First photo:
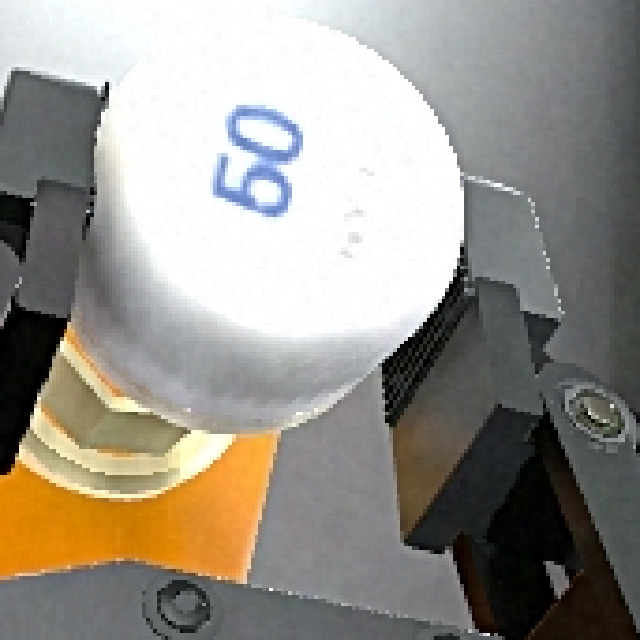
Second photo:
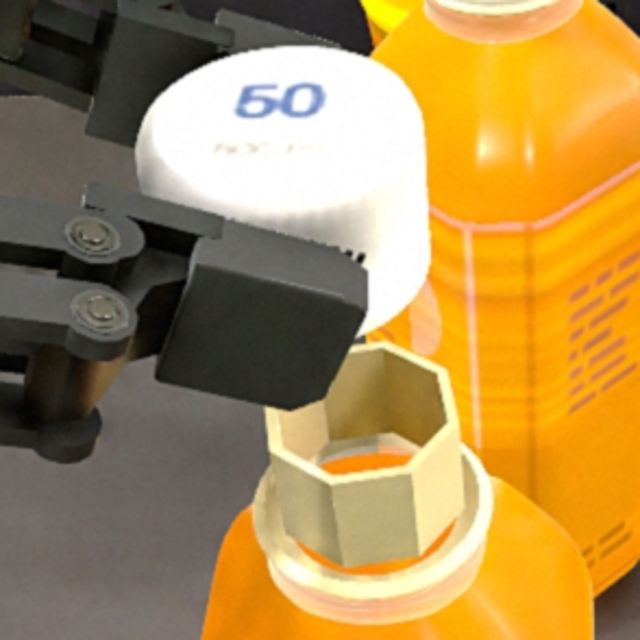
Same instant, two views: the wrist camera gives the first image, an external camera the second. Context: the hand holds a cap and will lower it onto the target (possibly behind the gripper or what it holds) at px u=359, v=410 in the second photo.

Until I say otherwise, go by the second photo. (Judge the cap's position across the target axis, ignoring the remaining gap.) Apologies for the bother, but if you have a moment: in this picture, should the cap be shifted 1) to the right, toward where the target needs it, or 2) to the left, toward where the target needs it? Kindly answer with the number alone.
1
